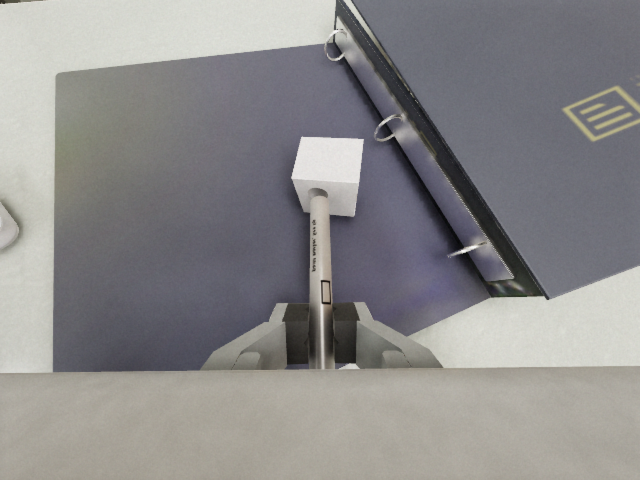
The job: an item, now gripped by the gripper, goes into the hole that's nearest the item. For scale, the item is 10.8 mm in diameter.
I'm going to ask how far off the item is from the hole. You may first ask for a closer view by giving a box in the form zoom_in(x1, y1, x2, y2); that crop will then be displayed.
zoom_in(270, 150, 370, 250)
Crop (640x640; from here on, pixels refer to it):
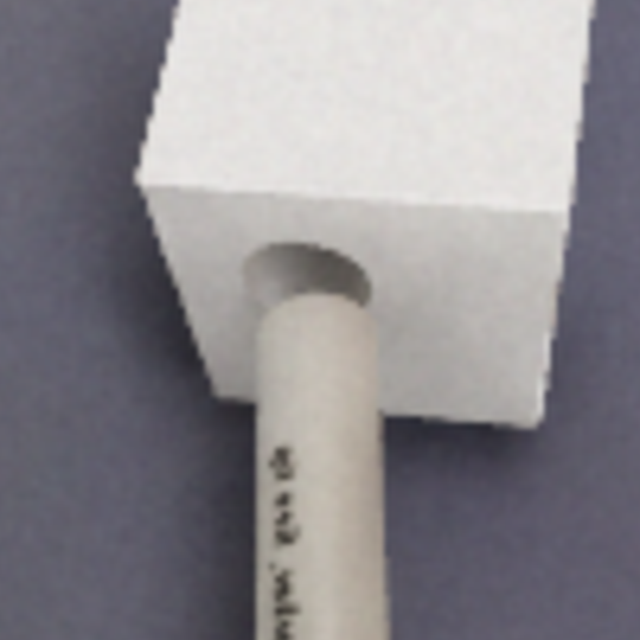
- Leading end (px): [317, 324]
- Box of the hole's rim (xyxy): [240, 242, 372, 319]
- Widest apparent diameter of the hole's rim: 134 px
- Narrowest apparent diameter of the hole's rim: 73 px
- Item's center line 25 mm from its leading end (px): [320, 567]
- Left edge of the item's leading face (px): [259, 320]
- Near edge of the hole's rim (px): [312, 244]
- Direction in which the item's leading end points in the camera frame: [-0.01, -0.90, 0.44]
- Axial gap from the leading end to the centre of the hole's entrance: 5.5 mm
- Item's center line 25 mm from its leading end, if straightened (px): [272, 576]
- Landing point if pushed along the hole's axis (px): [326, 273]
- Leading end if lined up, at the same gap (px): [296, 332]
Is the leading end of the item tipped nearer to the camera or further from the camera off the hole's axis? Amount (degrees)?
Further, 7 deg
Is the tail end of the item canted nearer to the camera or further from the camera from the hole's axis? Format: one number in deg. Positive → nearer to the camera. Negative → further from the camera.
+7
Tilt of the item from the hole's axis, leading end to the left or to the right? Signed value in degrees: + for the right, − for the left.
-9
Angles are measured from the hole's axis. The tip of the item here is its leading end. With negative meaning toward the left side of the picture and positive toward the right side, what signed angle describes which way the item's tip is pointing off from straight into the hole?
-9°
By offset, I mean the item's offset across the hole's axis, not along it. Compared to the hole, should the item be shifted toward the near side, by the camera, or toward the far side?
Toward the far side, 2.2 mm.
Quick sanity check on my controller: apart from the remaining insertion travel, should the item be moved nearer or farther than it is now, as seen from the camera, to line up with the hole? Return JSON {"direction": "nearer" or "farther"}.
{"direction": "farther"}
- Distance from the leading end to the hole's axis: 2.8 mm
